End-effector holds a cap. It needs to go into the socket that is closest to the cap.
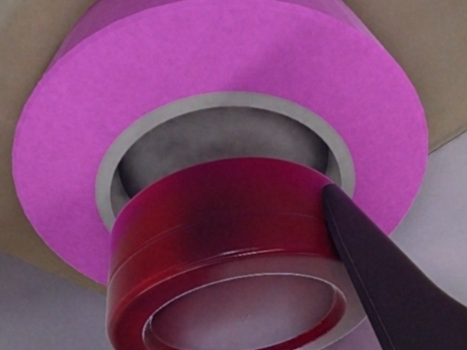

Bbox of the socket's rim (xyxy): [110, 105, 341, 271]
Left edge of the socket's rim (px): (113, 214)
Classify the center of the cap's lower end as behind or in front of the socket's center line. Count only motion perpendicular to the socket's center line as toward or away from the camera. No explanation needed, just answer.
Behind
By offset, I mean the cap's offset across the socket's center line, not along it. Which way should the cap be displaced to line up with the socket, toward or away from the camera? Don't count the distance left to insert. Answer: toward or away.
toward
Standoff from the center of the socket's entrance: 7.8 mm
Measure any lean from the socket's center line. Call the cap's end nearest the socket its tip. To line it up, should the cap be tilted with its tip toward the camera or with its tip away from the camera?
Tilt it 5° with its tip away from the camera.
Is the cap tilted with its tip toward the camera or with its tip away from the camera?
It's tilted 5° with its tip toward the camera.
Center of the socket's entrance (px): (228, 204)
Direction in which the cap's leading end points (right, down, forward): [-0.15, -0.71, 0.69]
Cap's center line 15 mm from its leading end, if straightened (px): (239, 313)
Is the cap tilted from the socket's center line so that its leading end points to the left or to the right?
Left
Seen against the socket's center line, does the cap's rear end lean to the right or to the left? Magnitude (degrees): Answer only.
Right, 3°
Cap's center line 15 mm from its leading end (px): (245, 316)
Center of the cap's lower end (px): (232, 241)
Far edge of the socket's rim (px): (234, 270)
